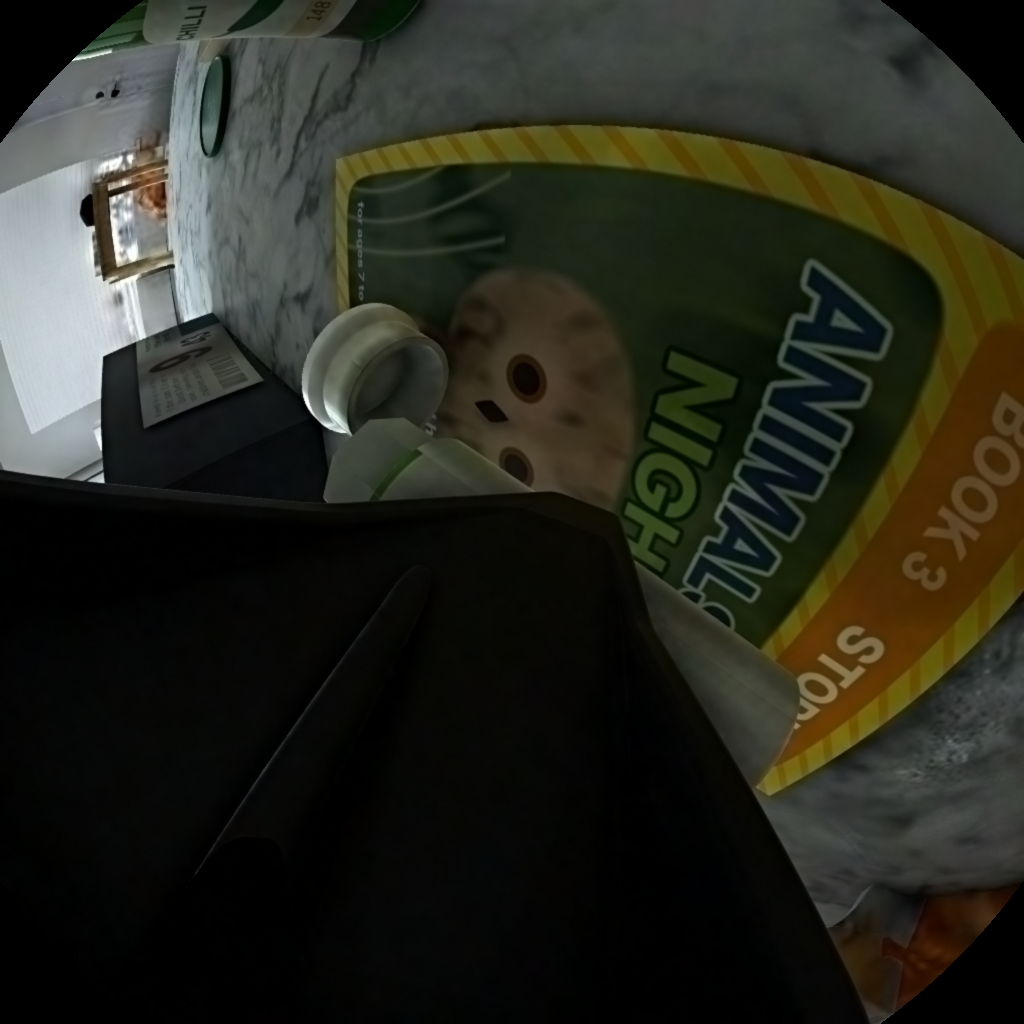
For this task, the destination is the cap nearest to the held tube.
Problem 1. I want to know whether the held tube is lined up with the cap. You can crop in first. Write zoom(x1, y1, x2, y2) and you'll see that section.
zoom(130, 270, 460, 600)
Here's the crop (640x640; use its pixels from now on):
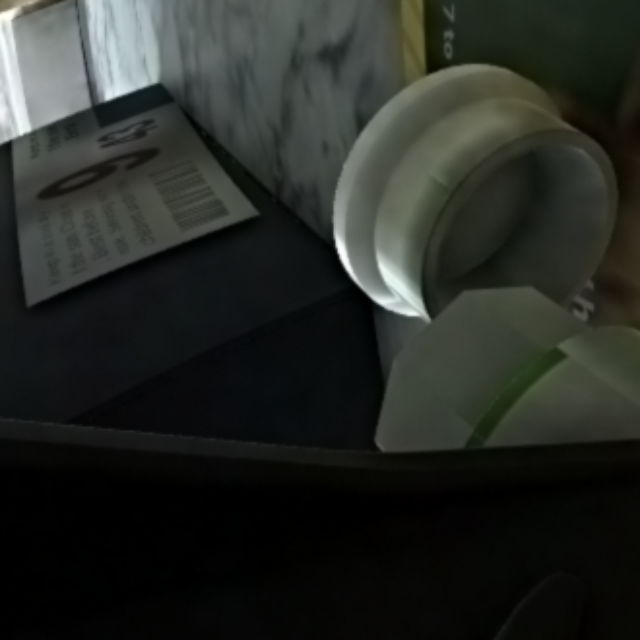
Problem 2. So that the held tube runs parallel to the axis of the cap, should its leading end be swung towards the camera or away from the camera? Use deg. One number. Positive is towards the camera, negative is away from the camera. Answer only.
-2
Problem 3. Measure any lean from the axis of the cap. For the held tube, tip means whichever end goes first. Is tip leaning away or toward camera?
toward
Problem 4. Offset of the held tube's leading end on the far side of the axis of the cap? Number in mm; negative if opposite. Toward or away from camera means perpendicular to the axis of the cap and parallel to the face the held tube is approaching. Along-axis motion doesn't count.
-5.6
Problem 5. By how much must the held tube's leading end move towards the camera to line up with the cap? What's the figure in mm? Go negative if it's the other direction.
-5.6
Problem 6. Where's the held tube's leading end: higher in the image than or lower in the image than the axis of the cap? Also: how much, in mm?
15.9 mm lower
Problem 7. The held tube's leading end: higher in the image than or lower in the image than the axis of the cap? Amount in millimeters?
15.9 mm lower
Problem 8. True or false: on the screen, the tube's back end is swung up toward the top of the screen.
True
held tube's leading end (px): (468, 384)
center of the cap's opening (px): (526, 244)
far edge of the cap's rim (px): (572, 290)
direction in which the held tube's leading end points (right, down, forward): [-0.77, -0.55, 0.33]
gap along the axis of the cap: 11.2 mm
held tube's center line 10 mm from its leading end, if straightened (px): (526, 438)
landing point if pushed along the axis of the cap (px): (412, 331)
